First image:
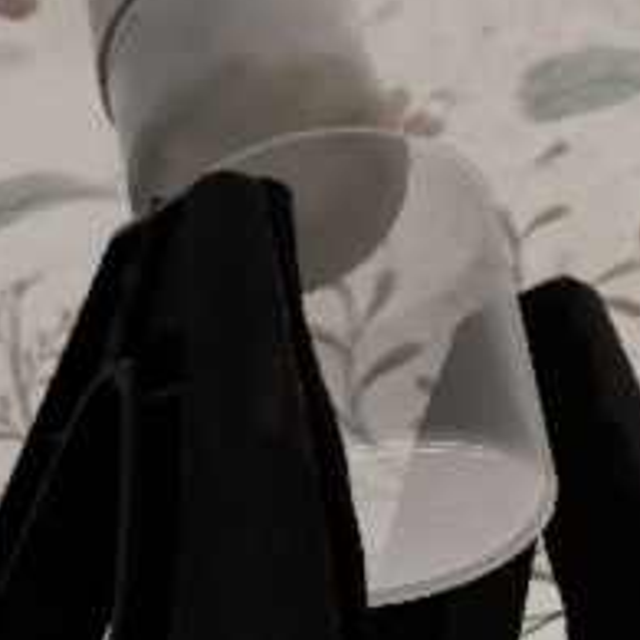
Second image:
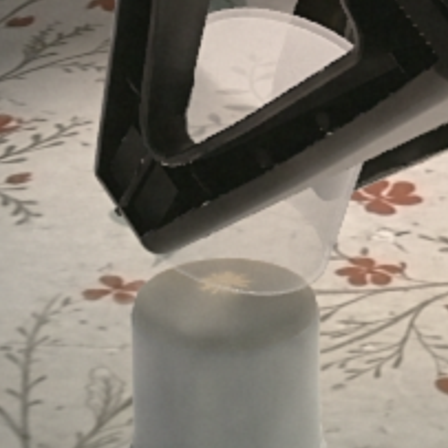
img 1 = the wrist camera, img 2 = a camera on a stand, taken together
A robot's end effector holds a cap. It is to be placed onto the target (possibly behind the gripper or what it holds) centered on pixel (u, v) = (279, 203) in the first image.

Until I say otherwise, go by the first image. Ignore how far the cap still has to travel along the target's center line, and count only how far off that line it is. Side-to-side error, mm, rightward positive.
3 mm
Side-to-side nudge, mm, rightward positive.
-3 mm
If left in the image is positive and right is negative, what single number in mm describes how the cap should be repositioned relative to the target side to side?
+3 mm
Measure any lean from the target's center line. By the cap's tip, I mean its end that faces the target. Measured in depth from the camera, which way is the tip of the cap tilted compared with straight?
Toward the camera
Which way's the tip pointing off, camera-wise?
Toward the camera.
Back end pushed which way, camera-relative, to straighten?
Toward the camera.
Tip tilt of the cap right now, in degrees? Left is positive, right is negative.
-9°
